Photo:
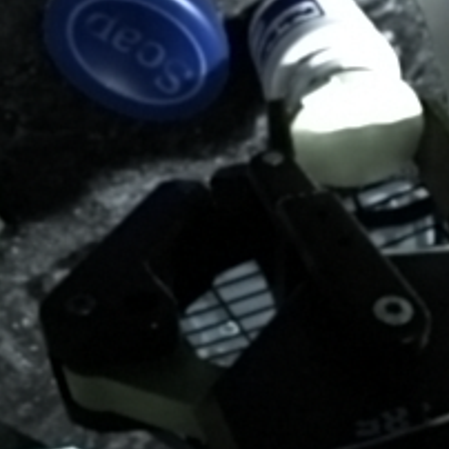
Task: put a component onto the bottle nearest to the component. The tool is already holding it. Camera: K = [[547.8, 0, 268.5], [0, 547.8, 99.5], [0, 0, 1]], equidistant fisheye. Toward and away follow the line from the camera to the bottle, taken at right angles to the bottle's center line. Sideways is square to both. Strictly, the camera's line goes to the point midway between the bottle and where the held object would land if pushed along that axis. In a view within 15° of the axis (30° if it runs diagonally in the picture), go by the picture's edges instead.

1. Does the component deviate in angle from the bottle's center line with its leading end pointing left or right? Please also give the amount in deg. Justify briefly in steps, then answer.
Leading end at [353, 124]
10 mm back along its center line: [357, 146]
If it were straight, that would be at [363, 142]
The difference has a component of 6.3 px left
At about 3.28 px/mm, that's 6.3 / 3.28 = 1.9 mm
Its back end leans asin(1.9 / 10) = 11° that way, so its leading end points right
Answer: 11° right

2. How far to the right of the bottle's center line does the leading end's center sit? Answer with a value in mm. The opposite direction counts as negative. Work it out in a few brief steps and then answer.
Leading end at [353, 124], bottle at [347, 111]
Gap along the axis ≈ 7.9 mm
Pushed straight on, it lands at [346, 111]
Its miss has a component of 1.1 px left
Scale that way ≈ 3.02 px/mm
Offset = 1.1 / 3.02 = 0.4 mm
Answer: -0.4

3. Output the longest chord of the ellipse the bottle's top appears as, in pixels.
112

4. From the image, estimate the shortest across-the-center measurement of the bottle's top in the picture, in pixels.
88

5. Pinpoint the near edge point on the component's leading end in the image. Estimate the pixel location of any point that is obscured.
[326, 76]

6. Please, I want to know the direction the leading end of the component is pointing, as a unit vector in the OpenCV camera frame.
[-0.03, -0.64, 0.77]

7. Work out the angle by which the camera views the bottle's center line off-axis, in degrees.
38
